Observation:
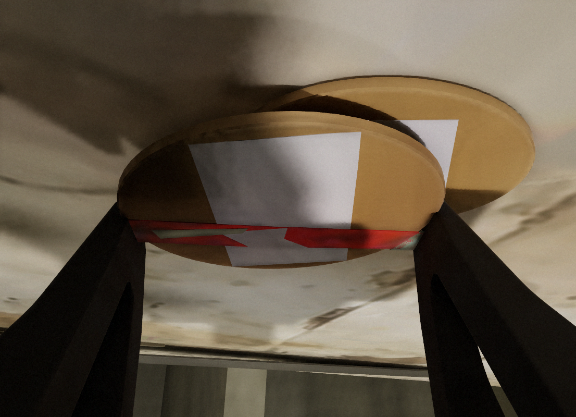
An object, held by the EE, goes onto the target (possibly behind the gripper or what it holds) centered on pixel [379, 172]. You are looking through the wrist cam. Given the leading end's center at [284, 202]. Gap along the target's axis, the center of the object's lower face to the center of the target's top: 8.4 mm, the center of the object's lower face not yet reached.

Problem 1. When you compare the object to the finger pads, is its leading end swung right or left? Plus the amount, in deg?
0 degrees

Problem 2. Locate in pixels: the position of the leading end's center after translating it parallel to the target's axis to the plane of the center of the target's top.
[287, 160]

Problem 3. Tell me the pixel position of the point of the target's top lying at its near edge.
[395, 88]

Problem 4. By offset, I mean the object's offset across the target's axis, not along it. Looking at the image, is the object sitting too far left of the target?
Yes

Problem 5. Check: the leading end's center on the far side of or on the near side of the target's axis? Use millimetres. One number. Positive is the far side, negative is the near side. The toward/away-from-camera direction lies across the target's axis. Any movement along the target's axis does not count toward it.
-4.2

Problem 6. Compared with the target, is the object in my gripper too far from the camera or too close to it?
It's too close to the camera.

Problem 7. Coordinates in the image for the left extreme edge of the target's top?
[229, 168]

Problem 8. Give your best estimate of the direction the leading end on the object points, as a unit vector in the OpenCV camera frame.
[-0.07, -0.90, 0.43]

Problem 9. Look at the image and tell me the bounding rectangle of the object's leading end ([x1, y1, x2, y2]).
[118, 111, 444, 260]

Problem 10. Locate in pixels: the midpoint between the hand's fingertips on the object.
[283, 218]

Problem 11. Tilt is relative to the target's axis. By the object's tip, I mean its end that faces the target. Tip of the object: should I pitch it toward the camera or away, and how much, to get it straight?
Toward, 4°

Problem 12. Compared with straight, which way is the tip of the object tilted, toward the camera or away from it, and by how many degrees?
Away from the camera, 4°
